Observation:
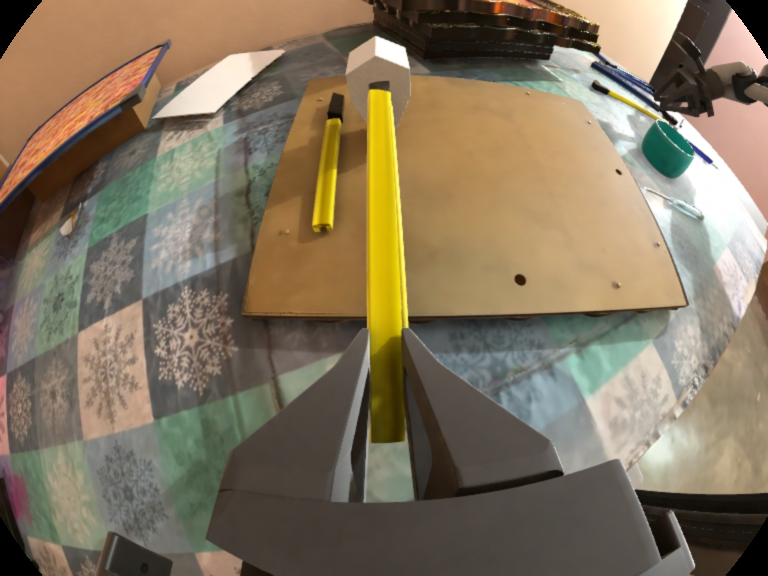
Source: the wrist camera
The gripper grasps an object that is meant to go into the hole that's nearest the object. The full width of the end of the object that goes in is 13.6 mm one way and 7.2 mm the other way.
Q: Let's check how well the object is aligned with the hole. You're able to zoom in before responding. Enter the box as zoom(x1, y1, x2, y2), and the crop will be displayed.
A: zoom(310, 50, 450, 190)
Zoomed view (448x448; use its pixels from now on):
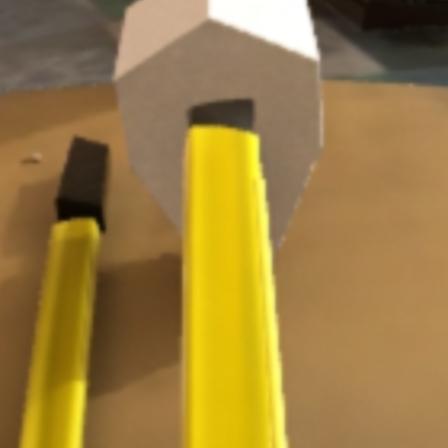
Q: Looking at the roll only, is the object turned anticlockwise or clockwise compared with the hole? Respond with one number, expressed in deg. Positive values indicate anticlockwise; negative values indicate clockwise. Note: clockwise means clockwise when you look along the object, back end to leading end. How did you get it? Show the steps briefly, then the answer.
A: Across its leading end, its midline runs from (187, 136) to (256, 145)
Matched to the hole, that would run from (186, 144) to (256, 138)
So it's rolled about 16° clockwise
Answer: -16
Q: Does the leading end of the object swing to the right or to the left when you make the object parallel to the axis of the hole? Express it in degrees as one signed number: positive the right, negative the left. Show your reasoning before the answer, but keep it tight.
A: Leading end at (221, 140)
50 mm back along its center line: (226, 331)
If it were straight, that would be at (224, 295)
The difference has a component of 1.4 px to the right
At about 6.57 px/mm, that's 1.4 / 6.57 = 0.2 mm
Its back end leans asin(0.2 / 50) = 0° that way
Answer: 0
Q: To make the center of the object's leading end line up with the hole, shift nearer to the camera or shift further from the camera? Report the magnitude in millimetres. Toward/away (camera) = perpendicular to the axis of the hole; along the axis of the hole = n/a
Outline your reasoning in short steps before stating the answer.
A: Leading end at (221, 140), hole at (221, 116)
Gap along the axis ≈ 26.8 mm
Pushed straight in, it lands at (220, 83)
Its miss has a component of 33.5 px nearer to the camera
Scale that way ≈ 4.01 px/mm
Offset = 33.5 / 4.01 = 8.4 mm
Answer: Further, 8.4 mm
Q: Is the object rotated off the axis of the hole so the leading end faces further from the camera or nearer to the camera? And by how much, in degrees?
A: Nearer, 9 degrees
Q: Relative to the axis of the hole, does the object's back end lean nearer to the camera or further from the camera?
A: Further
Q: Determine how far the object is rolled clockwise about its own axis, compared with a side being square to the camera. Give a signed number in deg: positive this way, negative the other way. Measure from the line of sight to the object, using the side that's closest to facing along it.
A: 12
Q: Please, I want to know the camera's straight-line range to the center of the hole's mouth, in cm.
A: 22.2 cm
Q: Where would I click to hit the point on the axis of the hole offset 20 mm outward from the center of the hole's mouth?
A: (222, 160)
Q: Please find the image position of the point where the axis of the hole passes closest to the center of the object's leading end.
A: (222, 177)
